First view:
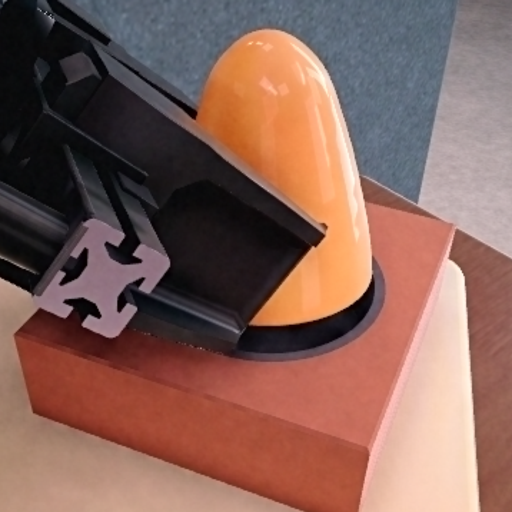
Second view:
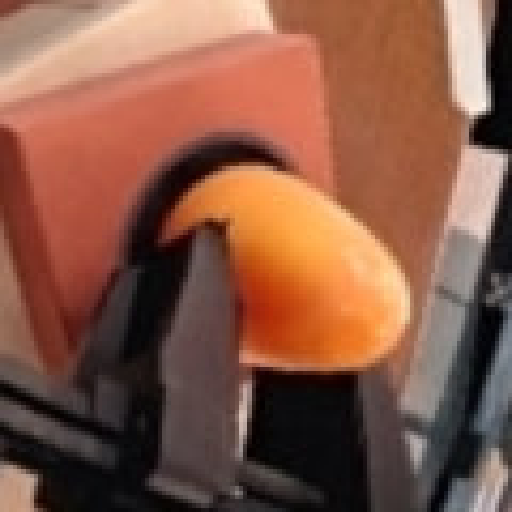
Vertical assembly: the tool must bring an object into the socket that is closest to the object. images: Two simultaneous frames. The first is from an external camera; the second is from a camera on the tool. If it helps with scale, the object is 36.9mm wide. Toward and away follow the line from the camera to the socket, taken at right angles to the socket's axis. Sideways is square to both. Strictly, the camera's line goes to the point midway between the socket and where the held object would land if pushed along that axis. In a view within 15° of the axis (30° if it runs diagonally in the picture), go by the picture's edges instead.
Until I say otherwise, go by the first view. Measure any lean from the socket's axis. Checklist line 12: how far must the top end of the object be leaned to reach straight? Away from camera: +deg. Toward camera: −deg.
-8°
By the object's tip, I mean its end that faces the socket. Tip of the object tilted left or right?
Right
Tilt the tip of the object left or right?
Left
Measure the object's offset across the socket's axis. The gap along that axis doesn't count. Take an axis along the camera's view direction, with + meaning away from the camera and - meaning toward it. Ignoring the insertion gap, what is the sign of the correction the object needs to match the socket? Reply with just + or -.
+
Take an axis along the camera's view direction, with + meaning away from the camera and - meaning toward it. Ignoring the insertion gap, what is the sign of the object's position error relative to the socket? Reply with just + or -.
-
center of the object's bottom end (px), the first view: (273,278)
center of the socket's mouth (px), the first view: (267,277)
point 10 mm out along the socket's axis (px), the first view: (269,235)
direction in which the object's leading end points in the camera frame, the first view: [0.02, 0.84, 0.55]
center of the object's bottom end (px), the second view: (239,258)
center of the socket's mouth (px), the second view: (222,248)
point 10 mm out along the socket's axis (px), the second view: (254,262)
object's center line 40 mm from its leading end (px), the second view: (366,314)
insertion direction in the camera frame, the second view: [-0.60, -0.16, 0.79]
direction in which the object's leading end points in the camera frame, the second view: [-0.49, -0.09, 0.87]
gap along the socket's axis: 2.2 mm
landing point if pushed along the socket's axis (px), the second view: (232,255)
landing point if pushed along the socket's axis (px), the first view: (272,287)
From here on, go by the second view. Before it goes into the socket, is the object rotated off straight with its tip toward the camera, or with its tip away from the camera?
It's rotated with its tip away from the camera.
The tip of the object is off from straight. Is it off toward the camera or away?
away
